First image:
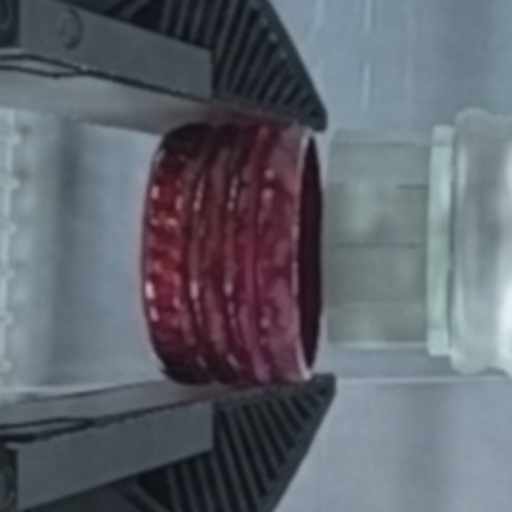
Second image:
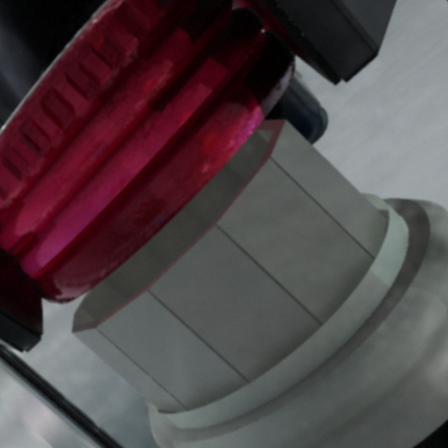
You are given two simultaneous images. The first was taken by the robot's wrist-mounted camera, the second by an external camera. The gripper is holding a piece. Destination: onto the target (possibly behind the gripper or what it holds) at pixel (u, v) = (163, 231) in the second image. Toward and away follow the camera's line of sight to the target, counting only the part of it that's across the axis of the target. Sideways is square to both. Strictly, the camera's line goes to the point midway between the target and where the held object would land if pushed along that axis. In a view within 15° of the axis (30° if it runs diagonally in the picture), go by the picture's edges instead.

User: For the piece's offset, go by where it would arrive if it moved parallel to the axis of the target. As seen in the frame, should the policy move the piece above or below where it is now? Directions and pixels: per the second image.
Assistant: Below
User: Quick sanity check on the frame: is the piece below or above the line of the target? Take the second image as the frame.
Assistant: Above
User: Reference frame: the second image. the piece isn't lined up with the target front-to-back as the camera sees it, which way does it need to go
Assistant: forward, toward the camera
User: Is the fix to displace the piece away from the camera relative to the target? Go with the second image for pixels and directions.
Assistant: No
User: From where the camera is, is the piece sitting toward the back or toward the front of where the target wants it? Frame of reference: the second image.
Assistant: back
